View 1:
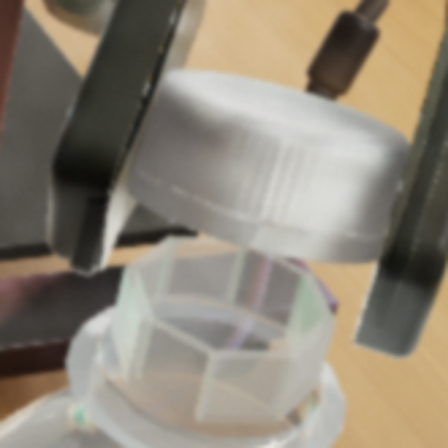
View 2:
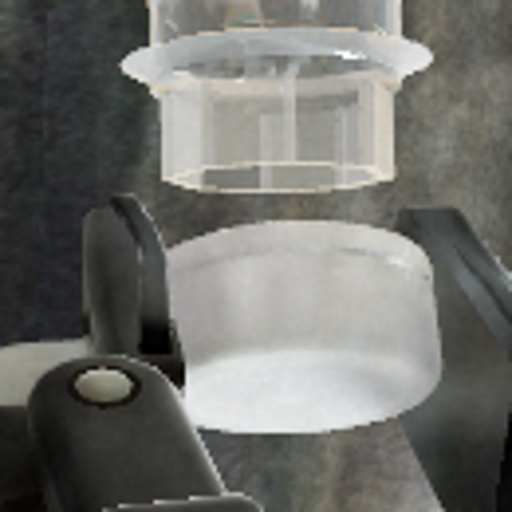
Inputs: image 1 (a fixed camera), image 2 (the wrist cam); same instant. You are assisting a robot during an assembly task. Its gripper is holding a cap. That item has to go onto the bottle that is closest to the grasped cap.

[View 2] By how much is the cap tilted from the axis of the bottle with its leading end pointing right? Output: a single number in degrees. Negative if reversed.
-2.9

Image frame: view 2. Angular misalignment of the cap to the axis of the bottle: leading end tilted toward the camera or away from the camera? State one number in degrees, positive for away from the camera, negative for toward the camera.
+17.4

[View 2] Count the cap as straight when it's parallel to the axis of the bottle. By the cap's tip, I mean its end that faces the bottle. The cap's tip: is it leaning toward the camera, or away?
away
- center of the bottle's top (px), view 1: (231, 294)
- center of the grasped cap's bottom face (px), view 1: (254, 216)
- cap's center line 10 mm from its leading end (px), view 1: (279, 125)
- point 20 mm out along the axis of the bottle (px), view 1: (273, 135)
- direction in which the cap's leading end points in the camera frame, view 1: [-0.26, 0.96, 0.14]
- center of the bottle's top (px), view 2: (278, 178)
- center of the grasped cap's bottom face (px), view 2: (284, 278)
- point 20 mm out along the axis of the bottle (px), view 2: (283, 378)
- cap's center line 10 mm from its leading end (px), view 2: (292, 373)
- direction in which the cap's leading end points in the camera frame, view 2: [-0.01, -0.89, 0.45]
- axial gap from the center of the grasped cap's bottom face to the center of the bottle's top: 10.1 mm
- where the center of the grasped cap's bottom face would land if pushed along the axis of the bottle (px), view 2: (282, 178)
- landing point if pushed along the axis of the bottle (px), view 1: (234, 294)

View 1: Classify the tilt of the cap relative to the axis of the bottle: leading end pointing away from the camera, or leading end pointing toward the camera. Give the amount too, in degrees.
17.6 degrees toward

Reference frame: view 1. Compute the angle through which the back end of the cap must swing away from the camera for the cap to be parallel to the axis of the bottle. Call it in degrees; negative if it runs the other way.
-17.6
